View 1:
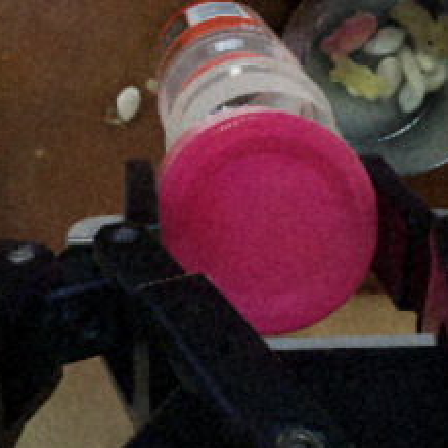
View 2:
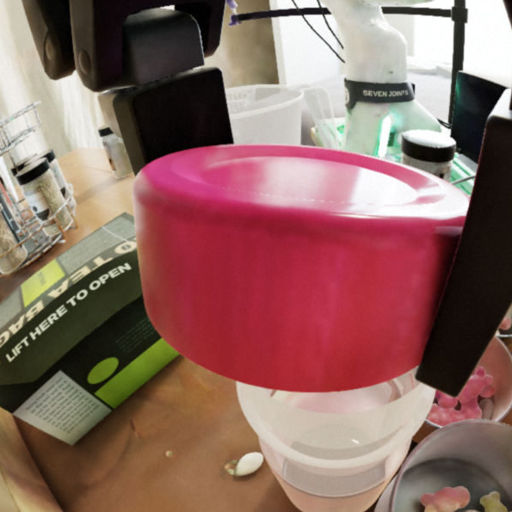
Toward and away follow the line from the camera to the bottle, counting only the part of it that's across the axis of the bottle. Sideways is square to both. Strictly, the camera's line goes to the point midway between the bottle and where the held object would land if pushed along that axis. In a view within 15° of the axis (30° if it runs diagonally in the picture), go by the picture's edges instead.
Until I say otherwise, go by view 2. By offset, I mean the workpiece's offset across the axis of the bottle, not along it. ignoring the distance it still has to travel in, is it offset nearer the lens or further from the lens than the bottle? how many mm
nearer the lens, 1.9 mm
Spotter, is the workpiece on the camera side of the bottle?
Yes
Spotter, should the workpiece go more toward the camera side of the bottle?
No
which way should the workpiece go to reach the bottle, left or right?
right
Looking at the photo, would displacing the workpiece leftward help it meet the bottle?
No
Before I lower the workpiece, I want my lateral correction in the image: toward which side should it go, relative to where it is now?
The right.
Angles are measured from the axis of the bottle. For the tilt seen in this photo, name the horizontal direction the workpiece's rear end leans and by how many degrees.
Right, 9.9°
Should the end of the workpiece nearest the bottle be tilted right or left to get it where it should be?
right
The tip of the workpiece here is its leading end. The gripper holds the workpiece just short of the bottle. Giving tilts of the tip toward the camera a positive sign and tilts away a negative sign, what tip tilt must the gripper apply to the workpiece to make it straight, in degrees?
-13.2°
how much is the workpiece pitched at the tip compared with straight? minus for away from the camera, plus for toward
+13.2°
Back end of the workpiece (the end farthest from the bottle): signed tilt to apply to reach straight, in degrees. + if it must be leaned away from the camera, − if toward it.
-13.2°
